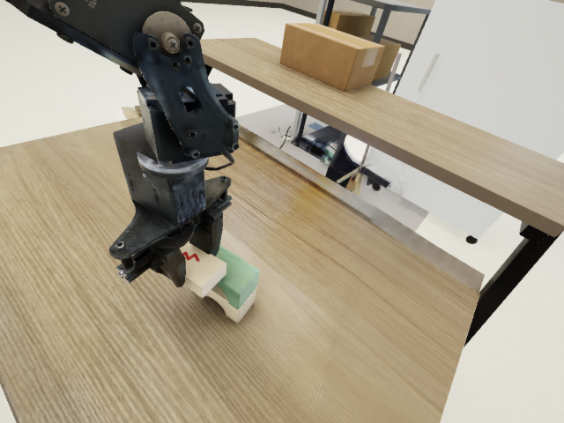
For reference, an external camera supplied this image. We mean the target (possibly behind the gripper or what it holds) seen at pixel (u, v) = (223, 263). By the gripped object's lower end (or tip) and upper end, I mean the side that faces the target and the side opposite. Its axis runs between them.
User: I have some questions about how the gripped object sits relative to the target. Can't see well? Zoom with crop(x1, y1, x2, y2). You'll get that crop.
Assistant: crop(50, 180, 280, 410)
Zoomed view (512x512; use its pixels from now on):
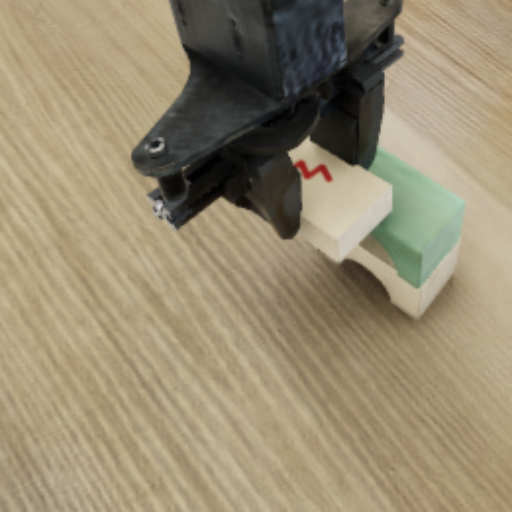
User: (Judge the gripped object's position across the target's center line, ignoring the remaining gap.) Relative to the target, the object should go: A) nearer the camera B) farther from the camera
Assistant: B
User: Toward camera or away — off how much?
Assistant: 4.0 mm toward the camera.
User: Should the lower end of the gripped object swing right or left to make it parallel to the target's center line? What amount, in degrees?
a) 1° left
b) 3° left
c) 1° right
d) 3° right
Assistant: b
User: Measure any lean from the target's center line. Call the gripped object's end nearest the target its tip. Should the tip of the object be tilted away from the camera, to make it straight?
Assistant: Yes
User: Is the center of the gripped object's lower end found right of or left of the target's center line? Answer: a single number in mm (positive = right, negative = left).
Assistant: -29.8
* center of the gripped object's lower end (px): [308, 197]
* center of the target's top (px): [385, 186]
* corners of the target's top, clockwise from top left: [302, 172], [354, 128], [467, 200], [421, 254]
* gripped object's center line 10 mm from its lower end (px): [306, 180]
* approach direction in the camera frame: [-0.17, 0.73, 0.67]
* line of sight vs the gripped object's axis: 39°
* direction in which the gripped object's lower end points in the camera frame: [-0.12, 0.76, 0.64]
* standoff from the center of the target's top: 2.5 mm
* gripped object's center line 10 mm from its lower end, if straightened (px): [307, 181]
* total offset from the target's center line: 30.0 mm
